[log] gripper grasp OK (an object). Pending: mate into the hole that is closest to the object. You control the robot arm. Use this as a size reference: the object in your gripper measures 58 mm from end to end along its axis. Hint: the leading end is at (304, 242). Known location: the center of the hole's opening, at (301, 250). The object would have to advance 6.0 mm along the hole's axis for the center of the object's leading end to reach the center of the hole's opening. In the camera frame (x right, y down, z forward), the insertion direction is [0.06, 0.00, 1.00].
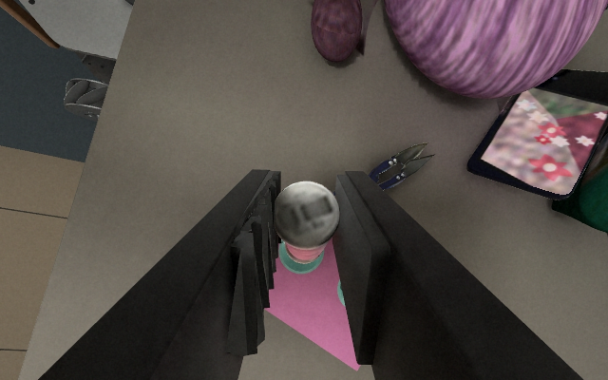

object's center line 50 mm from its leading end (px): (306, 218)
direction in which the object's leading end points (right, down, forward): [-0.01, 0.37, 0.93]
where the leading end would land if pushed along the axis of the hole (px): (305, 240)
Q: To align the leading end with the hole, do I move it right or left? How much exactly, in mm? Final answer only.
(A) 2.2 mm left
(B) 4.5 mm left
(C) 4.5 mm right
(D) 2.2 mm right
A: A
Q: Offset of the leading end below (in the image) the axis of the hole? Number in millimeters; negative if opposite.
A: -5.8
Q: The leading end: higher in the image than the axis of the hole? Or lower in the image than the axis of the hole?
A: higher
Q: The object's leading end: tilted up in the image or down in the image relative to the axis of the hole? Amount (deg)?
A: down, 22 degrees
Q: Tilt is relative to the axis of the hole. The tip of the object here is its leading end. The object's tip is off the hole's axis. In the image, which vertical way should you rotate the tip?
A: Up
